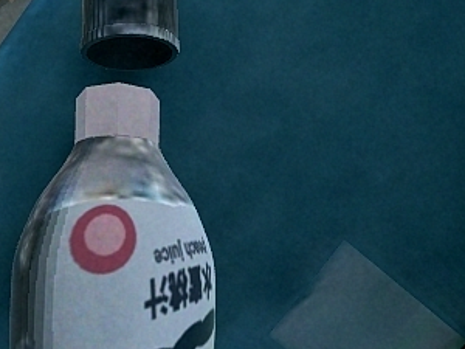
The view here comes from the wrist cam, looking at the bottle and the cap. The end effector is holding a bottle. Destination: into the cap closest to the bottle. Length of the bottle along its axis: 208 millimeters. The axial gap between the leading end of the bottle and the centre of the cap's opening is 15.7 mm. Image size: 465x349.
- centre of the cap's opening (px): [129, 54]
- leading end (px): [117, 99]
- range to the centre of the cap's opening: 15.3 cm
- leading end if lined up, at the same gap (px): [128, 102]
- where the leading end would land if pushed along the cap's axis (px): [118, 50]

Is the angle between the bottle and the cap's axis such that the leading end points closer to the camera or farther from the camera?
farther

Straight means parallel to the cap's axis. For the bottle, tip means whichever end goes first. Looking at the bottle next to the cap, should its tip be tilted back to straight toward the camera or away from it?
Its tip should be tilted back toward the camera.

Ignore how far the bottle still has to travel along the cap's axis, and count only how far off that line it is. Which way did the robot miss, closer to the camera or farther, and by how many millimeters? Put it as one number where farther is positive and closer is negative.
-3.7 mm

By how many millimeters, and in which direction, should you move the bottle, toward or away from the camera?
3.7 mm away from the camera
